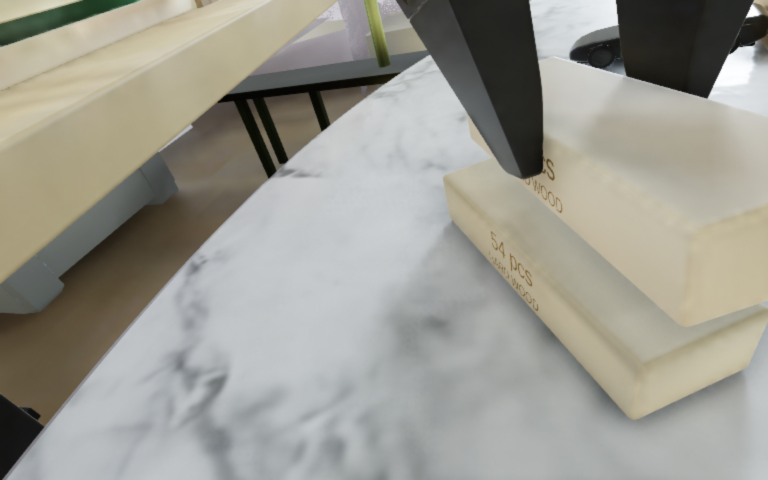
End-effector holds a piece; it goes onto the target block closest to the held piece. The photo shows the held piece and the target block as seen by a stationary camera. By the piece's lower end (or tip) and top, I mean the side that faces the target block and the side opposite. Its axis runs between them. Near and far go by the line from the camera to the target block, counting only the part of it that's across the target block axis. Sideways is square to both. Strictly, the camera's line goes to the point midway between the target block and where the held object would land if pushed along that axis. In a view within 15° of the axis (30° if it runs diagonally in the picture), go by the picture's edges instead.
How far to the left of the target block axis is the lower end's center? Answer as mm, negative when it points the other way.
-7

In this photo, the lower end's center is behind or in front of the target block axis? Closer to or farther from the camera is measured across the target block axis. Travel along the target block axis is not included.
In front

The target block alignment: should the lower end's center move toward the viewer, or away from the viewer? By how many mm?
Away, 3 mm

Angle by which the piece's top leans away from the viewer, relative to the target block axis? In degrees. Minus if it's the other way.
2

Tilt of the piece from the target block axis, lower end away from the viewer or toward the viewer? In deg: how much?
Toward, 2 degrees

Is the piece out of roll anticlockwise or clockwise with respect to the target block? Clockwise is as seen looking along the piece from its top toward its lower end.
Clockwise

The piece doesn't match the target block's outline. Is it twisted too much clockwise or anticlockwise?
clockwise

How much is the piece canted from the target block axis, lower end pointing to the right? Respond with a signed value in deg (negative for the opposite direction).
3
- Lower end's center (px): (596, 179)
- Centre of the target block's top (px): (558, 220)
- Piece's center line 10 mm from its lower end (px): (596, 130)
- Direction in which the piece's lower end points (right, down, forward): [0.27, 0.80, 0.53]
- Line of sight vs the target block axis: 53 degrees
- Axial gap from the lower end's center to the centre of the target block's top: 12 mm
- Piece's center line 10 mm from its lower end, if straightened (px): (599, 131)
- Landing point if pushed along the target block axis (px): (593, 229)
